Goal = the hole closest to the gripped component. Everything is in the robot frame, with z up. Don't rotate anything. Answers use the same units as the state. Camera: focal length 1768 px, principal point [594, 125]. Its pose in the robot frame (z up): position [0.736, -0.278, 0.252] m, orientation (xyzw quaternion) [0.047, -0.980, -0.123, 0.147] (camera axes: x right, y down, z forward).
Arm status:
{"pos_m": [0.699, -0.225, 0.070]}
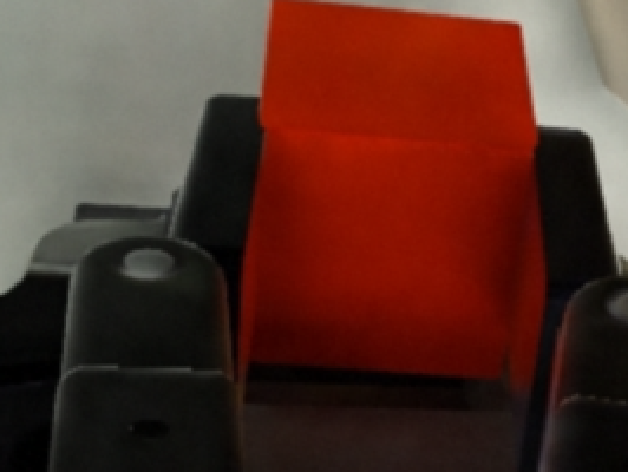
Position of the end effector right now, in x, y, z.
[0.699, -0.225, 0.070]
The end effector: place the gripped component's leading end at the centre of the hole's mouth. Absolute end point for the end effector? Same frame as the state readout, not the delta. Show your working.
Now at [0.699, -0.225, 0.070]
Move by [-0.001, 0.009, -0.003]
x: 0.699 - 0.001 = 0.698
y: -0.225 + 0.009 = -0.216
z: 0.070 - 0.003 = 0.067
=> [0.698, -0.216, 0.067]
